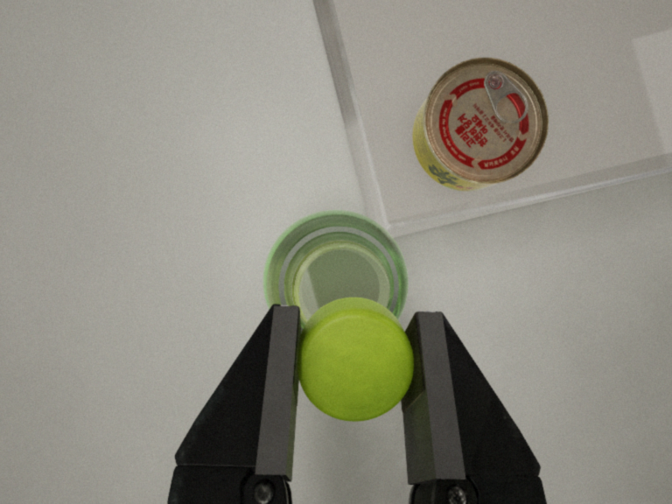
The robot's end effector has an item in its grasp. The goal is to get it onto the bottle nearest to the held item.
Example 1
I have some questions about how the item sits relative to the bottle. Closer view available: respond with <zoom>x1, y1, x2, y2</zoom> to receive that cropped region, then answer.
<zoom>250, 184, 570, 504</zoom>
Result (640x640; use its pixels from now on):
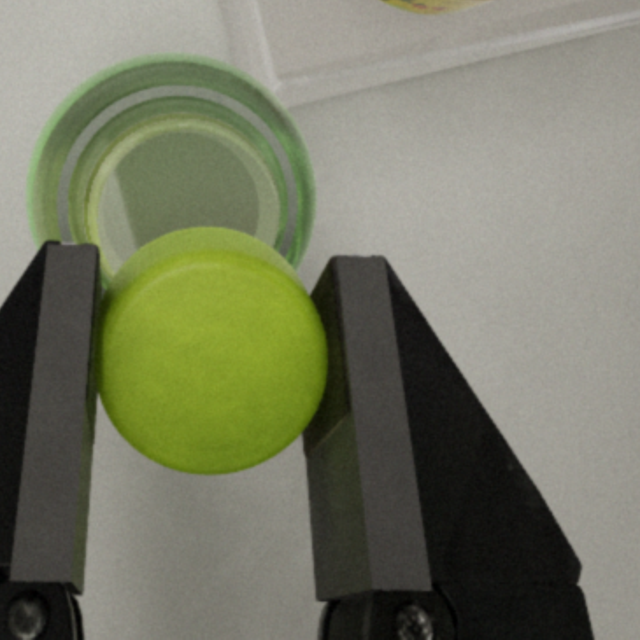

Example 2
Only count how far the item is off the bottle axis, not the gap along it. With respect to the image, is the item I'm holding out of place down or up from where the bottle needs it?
down

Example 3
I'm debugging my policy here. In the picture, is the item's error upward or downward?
Downward

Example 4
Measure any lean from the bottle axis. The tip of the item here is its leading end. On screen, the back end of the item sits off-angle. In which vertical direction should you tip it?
Up

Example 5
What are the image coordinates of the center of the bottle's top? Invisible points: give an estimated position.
x=188, y=220

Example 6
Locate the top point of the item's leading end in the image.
x=206, y=226

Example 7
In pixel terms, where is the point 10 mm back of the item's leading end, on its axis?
x=211, y=361

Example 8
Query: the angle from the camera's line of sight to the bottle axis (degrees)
7 degrees

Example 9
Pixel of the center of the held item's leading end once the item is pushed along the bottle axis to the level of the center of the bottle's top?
x=203, y=328

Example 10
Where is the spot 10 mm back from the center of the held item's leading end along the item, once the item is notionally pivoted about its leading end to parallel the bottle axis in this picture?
x=212, y=351
